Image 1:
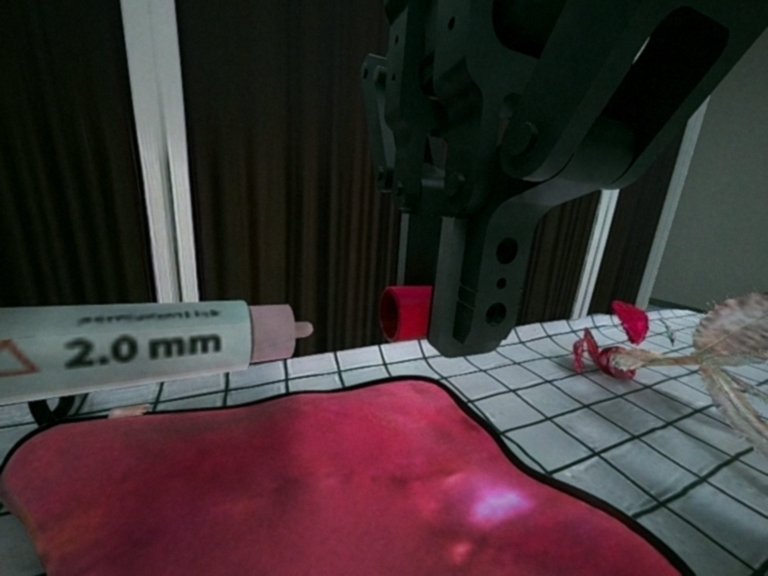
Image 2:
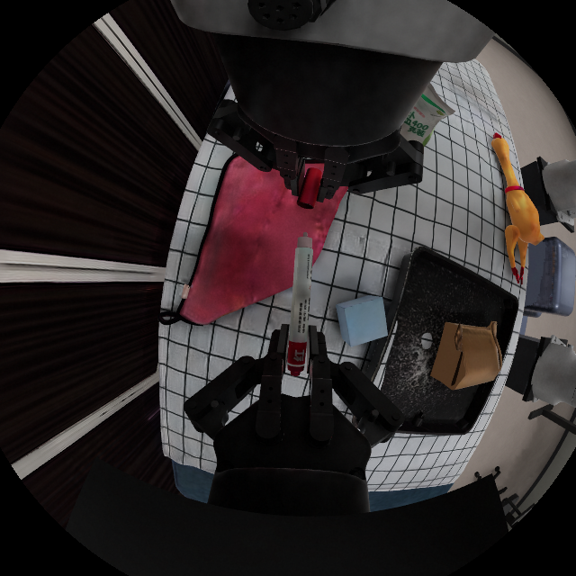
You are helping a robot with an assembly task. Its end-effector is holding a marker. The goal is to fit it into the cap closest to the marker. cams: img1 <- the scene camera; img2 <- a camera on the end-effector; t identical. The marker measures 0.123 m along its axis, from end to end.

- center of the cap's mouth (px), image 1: (388, 314)
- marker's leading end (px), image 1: (312, 328)
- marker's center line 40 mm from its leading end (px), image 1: (93, 347)
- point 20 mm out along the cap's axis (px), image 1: (320, 319)
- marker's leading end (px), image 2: (305, 231)
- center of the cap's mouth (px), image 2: (305, 205)
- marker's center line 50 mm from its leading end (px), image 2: (301, 290)
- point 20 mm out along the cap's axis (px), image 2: (299, 227)
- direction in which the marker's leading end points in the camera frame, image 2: [0.07, -1.00, 0.04]
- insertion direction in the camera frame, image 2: [0.25, -0.97, -0.05]
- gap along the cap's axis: 23 mm
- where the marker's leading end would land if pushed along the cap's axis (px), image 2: (311, 207)
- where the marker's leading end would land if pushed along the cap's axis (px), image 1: (396, 321)

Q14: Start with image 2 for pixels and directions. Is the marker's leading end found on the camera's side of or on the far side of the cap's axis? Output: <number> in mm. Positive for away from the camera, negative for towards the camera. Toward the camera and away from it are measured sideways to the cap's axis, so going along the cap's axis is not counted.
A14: 0

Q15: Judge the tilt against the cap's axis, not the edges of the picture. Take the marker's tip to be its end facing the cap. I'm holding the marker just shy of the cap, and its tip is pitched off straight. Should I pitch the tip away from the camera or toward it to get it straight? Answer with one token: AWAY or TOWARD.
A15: TOWARD

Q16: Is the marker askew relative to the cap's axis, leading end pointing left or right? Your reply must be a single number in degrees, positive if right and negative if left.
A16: -11

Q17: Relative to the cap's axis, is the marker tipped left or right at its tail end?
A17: right

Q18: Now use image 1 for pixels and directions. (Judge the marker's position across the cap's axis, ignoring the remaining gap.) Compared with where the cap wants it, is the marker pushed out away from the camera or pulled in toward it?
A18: Pulled in

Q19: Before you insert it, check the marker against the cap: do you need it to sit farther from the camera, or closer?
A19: Farther
